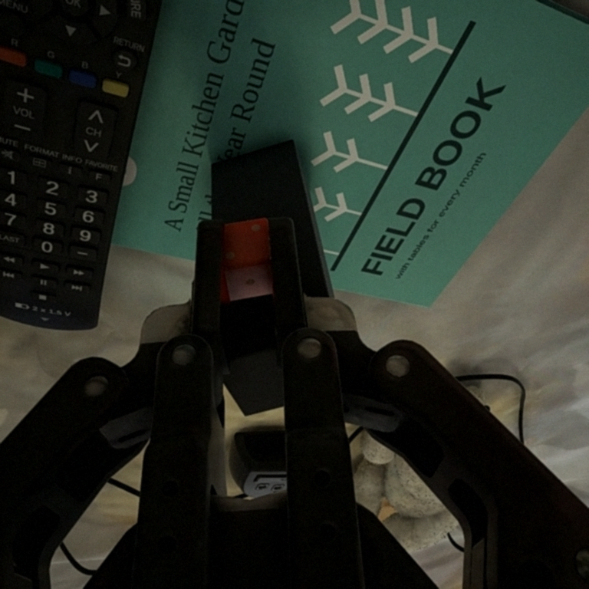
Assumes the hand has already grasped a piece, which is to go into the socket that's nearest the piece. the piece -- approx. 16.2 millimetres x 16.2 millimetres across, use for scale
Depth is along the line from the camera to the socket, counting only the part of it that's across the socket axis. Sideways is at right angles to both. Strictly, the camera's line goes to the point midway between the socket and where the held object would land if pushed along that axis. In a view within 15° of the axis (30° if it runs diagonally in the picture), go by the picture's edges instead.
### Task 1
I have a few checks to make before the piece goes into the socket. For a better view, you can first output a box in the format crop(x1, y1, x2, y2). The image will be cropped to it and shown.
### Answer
crop(190, 210, 330, 350)
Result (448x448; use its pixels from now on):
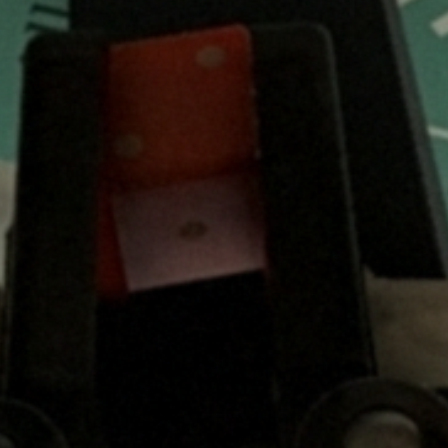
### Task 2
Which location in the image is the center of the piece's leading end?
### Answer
[186, 216]
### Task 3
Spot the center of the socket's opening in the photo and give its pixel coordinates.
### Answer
[224, 289]
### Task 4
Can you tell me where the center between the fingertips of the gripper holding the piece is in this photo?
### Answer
[186, 102]
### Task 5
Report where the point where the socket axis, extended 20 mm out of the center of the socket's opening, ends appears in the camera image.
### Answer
[154, 141]
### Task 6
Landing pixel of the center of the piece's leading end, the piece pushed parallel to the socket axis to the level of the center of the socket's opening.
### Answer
[221, 290]
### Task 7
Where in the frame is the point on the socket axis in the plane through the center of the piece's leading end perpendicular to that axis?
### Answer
[189, 216]
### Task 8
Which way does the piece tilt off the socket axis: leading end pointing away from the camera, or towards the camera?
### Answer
away
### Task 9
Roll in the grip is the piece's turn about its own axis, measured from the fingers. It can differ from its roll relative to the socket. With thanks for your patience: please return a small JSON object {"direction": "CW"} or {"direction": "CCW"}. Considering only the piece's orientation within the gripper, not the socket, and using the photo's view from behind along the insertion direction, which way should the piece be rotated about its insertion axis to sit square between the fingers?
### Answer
{"direction": "CW"}
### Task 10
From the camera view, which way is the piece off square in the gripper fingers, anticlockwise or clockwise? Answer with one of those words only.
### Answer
anticlockwise
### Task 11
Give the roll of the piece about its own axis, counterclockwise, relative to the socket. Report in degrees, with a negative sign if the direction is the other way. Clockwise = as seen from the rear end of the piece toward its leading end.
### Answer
4
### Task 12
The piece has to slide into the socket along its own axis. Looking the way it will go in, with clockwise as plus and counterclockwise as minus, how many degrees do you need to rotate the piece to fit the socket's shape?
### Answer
+4°
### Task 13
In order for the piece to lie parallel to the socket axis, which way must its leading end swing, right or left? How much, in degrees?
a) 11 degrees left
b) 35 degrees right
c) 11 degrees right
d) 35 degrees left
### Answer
c
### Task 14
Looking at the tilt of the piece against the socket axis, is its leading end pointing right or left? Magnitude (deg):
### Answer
11 degrees left
